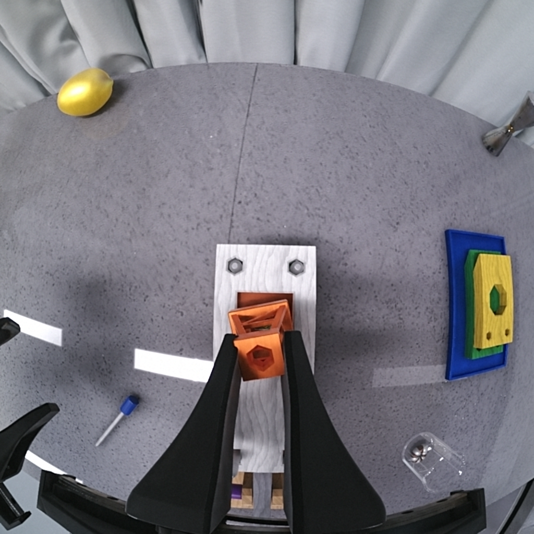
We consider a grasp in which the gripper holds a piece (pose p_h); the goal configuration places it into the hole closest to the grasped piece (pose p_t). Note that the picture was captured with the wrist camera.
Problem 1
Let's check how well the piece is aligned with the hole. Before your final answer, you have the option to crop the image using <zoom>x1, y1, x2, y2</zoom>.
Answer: <zoom>220, 250, 350, 380</zoom>
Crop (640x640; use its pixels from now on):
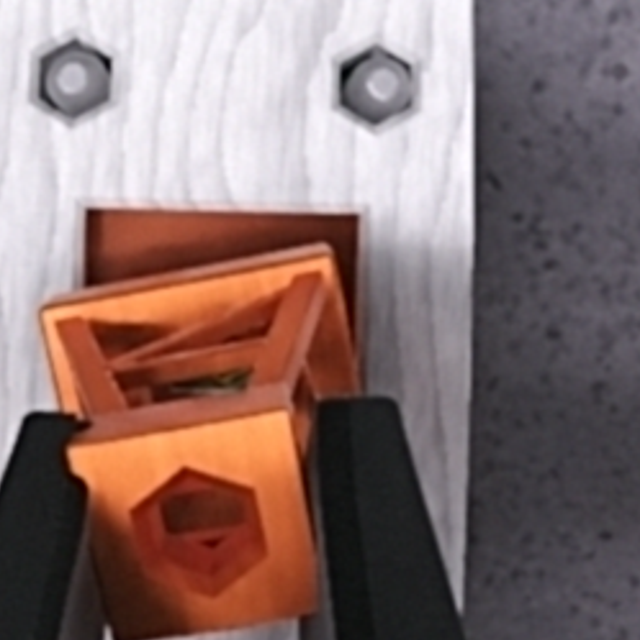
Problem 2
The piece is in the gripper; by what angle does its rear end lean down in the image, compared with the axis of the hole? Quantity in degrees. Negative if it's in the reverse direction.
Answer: 8
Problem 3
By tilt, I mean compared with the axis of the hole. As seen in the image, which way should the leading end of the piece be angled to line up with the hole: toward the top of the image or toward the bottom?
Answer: bottom
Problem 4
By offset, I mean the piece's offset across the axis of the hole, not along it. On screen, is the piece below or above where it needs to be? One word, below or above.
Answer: below
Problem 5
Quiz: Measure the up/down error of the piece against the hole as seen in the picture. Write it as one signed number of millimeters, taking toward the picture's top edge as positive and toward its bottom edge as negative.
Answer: -6 mm
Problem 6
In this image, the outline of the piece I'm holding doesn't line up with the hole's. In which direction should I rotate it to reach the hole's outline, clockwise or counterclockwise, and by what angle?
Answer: Clockwise, 12°.
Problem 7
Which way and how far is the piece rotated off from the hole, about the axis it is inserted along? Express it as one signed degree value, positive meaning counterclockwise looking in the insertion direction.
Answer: +12°
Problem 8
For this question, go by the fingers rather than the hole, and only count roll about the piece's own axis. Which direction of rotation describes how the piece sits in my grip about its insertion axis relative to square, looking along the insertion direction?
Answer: Counterclockwise
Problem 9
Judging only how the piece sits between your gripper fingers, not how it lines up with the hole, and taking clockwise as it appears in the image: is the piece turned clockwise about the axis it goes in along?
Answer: No
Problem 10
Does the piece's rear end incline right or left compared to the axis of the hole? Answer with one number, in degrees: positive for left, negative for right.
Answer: 1
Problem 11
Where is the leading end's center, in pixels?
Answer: (215,405)
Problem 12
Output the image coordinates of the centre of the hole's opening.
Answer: (219,348)
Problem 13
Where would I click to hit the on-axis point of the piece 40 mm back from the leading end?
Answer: (199,528)
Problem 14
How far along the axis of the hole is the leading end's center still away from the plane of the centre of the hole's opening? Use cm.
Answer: Can't tell exactly from nearly end-on: about 0.3 to 1.8 cm. A look from the side would settle it.
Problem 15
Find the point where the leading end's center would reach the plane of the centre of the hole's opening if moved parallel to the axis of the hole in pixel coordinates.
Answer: (216,399)
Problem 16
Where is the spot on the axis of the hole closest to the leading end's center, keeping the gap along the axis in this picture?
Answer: (218,351)
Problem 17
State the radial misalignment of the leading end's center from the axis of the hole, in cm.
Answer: 0.6 cm
